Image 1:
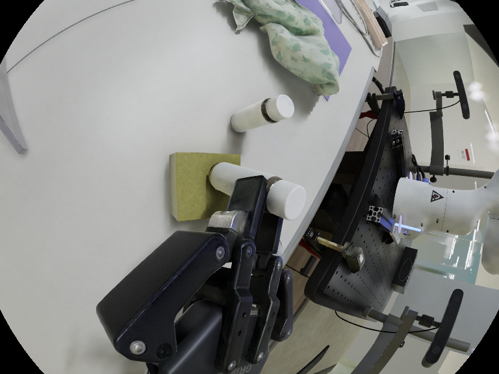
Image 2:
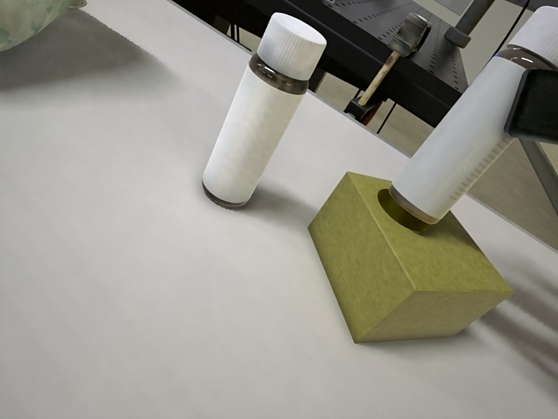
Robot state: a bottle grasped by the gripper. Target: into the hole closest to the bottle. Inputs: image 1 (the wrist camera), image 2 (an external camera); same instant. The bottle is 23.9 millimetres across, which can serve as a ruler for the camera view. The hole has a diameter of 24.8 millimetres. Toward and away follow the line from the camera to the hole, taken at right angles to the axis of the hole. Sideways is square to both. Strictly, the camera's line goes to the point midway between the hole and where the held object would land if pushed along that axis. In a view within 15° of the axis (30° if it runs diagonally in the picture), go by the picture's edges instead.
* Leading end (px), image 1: (220, 175)
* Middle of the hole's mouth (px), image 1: (221, 176)
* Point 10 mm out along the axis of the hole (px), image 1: (226, 177)
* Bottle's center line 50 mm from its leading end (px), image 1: (262, 190)
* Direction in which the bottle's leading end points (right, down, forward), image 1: [-0.66, -0.25, 0.71]
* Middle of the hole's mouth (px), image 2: (402, 209)
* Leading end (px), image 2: (410, 206)
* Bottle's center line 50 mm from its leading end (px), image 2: (503, 99)
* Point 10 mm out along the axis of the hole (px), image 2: (417, 192)
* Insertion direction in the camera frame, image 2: [-0.42, 0.69, 0.59]
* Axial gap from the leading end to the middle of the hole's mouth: 4.2 mm
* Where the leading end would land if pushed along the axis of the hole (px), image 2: (403, 213)
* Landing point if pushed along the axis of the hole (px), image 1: (218, 175)
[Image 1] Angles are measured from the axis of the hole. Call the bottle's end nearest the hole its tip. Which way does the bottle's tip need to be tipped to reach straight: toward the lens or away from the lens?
Away from the lens, by 10°.
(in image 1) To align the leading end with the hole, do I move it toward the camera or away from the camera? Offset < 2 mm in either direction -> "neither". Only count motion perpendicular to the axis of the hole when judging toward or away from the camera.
Away
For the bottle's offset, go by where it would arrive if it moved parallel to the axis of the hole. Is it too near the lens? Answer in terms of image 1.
Yes
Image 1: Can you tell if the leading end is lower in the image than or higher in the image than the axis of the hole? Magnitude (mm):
Higher, 0.8 mm
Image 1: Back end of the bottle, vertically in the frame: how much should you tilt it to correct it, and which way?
8°, up
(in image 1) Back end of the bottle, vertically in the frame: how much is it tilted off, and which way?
8°, down
